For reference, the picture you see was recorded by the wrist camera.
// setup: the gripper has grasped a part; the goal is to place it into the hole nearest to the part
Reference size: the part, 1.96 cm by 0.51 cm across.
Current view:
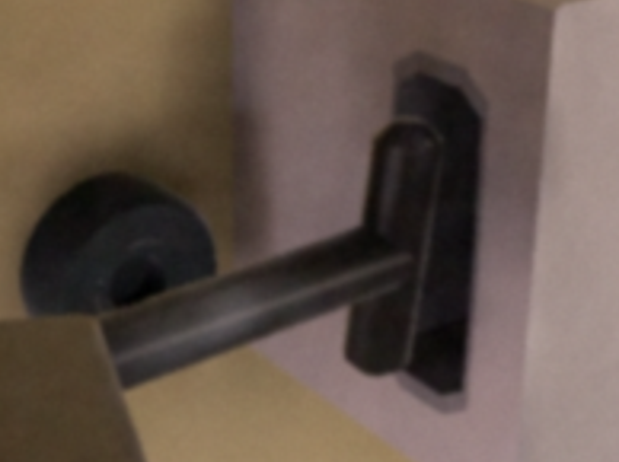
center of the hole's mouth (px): (430, 238)
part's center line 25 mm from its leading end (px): (132, 346)
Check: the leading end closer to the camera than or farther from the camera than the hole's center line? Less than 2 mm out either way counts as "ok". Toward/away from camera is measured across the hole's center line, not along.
ok
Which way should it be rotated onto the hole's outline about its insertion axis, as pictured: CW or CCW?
CCW
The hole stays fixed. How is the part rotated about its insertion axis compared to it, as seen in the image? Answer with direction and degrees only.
clockwise 6.2 degrees
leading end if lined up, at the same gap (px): (418, 242)
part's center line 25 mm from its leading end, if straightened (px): (106, 334)
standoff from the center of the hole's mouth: 1.1 mm
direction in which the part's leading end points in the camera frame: [0.80, -0.27, 0.54]
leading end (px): (414, 243)
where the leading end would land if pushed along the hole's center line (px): (427, 239)
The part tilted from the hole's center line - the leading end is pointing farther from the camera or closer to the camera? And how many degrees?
farther, 6.4°
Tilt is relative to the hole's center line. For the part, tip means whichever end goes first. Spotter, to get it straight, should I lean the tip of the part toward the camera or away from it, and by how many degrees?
Toward the camera, 6.4°
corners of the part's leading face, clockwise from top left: (411, 104), (458, 128), (417, 373), (375, 345)
